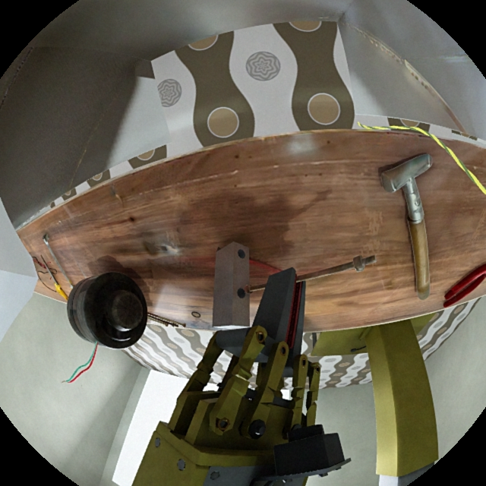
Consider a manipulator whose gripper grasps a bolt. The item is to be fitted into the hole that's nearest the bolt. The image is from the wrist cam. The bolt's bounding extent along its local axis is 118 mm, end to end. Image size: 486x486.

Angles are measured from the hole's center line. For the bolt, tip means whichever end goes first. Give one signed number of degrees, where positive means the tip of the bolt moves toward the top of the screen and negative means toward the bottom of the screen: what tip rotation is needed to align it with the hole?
-4
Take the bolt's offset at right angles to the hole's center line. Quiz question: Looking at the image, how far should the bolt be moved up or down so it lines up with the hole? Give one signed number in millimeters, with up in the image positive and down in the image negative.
-1.9 mm
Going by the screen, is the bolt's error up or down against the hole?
The error is up on the screen.
